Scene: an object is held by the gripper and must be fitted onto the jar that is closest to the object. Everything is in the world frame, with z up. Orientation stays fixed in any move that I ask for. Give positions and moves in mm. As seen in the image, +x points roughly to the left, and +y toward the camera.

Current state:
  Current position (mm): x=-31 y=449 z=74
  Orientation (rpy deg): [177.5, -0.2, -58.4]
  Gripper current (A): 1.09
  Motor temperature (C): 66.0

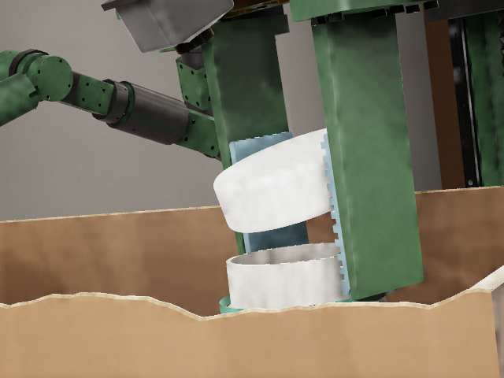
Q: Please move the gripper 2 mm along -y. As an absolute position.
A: x=-31 y=447 z=74

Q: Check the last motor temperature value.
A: 66.0 C
